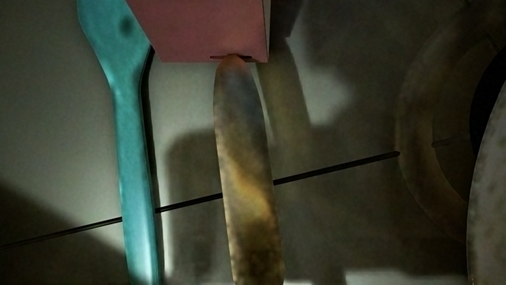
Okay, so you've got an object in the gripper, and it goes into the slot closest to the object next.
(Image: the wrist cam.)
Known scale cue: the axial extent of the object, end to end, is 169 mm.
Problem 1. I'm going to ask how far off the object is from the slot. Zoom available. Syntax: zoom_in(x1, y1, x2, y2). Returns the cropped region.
zoom_in(130, 0, 350, 220)
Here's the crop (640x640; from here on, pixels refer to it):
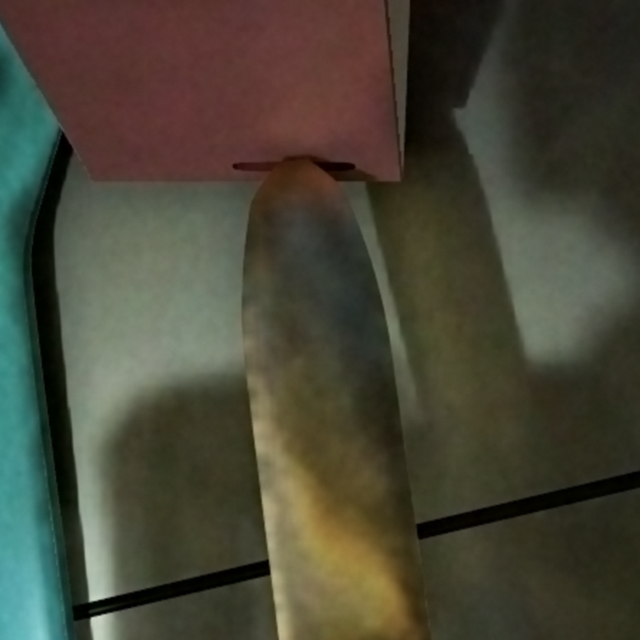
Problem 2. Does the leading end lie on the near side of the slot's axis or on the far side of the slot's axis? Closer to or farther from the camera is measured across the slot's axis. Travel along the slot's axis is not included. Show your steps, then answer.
Leading end at [293, 161], slot at [293, 166]
Gap along the axis ≈ 1.1 mm
Pushed straight in, it lands at [293, 153]
Its miss has a component of 13.1 px to the near side
Scale that way ≈ 4.19 px/mm
Offset = 13.1 / 4.19 = 3.1 mm
So: near side
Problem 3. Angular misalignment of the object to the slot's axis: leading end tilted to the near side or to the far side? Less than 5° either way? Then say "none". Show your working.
If it were straight, the object would be seen about 59° from end-on
It's seen about 70° from end-on
Its back end leans 70 - 59 = 11° to the far side, so its leading end points to the near side
So: near side
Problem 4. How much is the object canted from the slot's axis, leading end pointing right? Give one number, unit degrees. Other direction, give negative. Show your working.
Leading end at [293, 161]
50 mm back along its center line: [340, 564]
If it were straight, that would be at [263, 558]
The difference has a component of 80.3 px right
At about 8.73 px/mm, that's 80.3 / 8.73 = 9.2 mm
Its back end leans asin(9.2 / 50) = 11° that way, so its leading end points left
So: -11
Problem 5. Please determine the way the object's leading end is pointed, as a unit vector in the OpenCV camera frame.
[-0.12, -0.99, 0.12]
